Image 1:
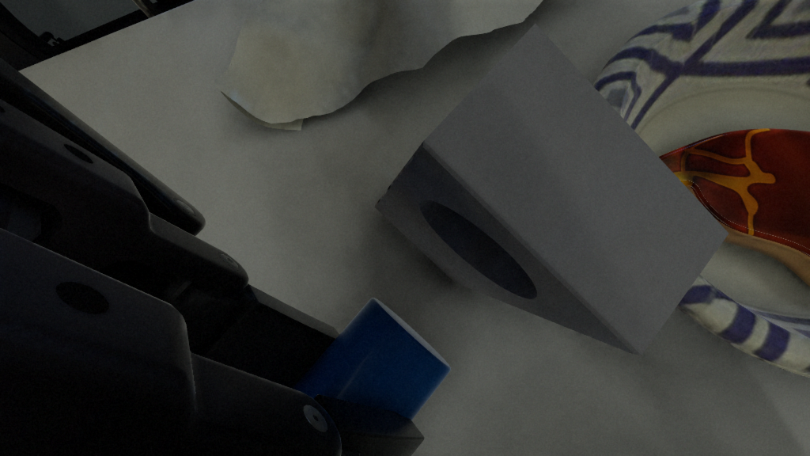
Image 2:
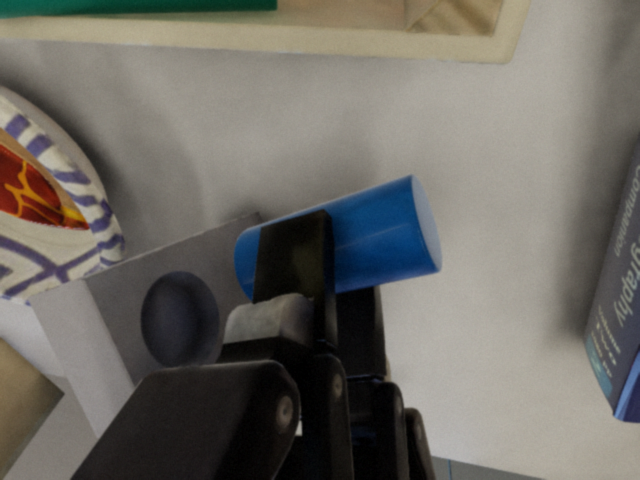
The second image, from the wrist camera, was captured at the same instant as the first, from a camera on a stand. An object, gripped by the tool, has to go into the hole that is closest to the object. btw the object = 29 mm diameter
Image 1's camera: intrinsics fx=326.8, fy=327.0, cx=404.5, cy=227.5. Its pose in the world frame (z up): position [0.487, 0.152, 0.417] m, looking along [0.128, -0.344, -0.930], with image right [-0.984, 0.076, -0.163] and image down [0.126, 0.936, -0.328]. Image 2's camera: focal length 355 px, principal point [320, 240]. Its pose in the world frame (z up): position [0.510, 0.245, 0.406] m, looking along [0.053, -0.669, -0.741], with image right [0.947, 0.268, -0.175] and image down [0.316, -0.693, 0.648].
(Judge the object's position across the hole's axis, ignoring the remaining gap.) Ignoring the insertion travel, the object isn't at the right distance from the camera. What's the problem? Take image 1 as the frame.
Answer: It's too far from the camera.
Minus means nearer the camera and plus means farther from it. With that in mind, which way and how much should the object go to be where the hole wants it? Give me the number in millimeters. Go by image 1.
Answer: -19.2 mm
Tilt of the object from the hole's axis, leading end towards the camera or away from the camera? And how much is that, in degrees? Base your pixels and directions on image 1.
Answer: 1° away
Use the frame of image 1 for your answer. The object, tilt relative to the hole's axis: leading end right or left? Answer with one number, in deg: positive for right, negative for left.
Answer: -1
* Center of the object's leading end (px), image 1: [411, 331]
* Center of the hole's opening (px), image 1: [473, 249]
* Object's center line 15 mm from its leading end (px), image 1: [375, 374]
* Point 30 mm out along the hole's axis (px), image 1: [387, 350]
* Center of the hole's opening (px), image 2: [184, 319]
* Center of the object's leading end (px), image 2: [260, 267]
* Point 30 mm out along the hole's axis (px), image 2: [254, 304]
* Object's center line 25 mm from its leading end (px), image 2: [321, 250]
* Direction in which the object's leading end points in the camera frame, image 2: [-0.86, 0.25, 0.44]
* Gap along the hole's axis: 24.7 mm
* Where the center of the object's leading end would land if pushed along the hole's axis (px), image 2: [209, 280]
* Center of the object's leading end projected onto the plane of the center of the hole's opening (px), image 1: [467, 264]
